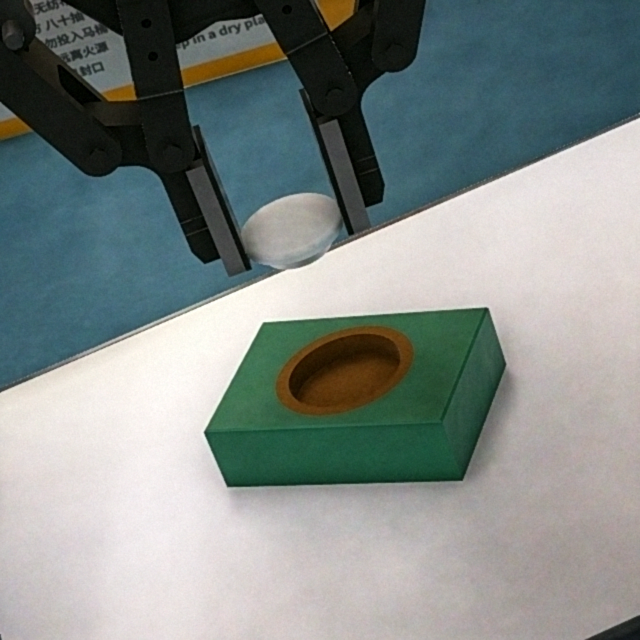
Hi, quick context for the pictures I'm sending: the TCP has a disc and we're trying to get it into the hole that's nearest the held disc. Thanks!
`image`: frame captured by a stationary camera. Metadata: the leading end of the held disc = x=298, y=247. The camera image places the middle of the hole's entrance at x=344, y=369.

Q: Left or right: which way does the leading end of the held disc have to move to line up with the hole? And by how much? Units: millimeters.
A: 0.1 mm right
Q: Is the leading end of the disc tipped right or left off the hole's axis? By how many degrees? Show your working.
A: Leading end at x=298, y=247
10 mm back along its center line: x=288, y=219
If it were straight, that would be at x=287, y=218
The difference has a component of 0.3 px right
At about 3.67 px/mm, that's 0.3 / 3.67 = 0.1 mm
Its top leans asin(0.1 / 10) = 1° that way, so its leading end points left
Answer: 1° left
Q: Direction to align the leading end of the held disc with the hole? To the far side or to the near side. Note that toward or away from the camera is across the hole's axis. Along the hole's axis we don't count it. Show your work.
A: Leading end at x=298, y=247, hole at x=344, y=369
Gap along the axis ≈ 33.4 mm
Pushed straight in, it lands at x=334, y=343
Its miss has a component of 27.6 px to the far side
Scale that way ≈ 1.93 px/mm
Offset = 27.6 / 1.93 = 14.3 mm
Answer: near side
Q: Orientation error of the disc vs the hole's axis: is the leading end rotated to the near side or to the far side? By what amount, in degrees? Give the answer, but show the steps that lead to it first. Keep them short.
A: If it were straight, the disc would be seen about 60° from end-on
It's seen about 57° from end-on
Its top leans 60 - 57 = 3° to the near side, so its leading end points to the far side
Answer: 3° to the far side
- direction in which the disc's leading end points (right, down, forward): [0.28, 0.77, 0.58]
